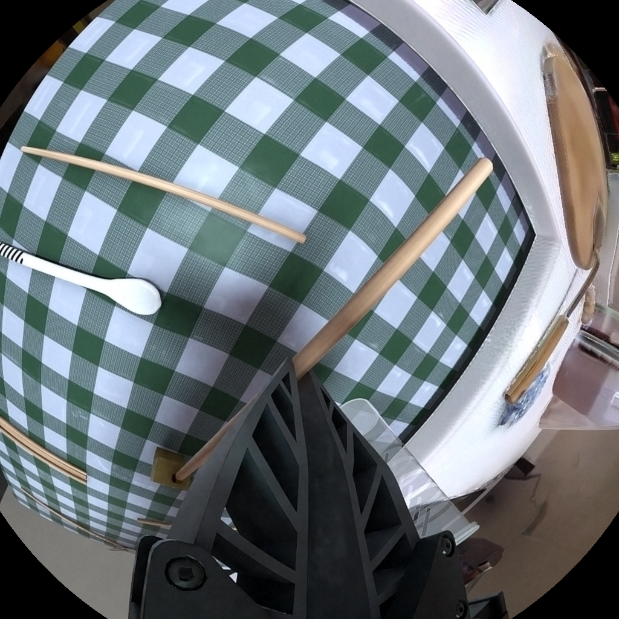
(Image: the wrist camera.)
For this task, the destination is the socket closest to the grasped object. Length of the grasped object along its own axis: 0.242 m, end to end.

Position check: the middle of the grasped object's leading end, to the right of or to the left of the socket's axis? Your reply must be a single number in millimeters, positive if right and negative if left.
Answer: 0.8
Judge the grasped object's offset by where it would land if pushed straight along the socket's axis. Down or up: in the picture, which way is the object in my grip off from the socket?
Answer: up
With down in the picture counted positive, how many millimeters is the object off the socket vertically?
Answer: -1.5 mm
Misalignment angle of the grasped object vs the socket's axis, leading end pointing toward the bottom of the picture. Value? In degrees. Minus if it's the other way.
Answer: 11
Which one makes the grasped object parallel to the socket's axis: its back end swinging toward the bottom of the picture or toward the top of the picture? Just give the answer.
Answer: down
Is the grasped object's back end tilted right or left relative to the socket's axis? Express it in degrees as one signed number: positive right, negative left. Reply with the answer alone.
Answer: 1
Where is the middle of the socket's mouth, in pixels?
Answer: [177, 478]
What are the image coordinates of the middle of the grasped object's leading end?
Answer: [179, 476]
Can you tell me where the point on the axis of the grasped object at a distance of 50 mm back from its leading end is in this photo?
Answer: [195, 462]
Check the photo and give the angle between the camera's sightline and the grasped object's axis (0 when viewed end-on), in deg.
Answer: 17 deg
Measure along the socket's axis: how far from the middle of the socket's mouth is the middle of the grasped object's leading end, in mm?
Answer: Hard to tell when looking along the axis: roughly 0 to 15 mm. A look from the side would help.
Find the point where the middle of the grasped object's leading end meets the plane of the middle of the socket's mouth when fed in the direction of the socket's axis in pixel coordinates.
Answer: [178, 476]
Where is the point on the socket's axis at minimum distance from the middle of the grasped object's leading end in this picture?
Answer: [177, 478]
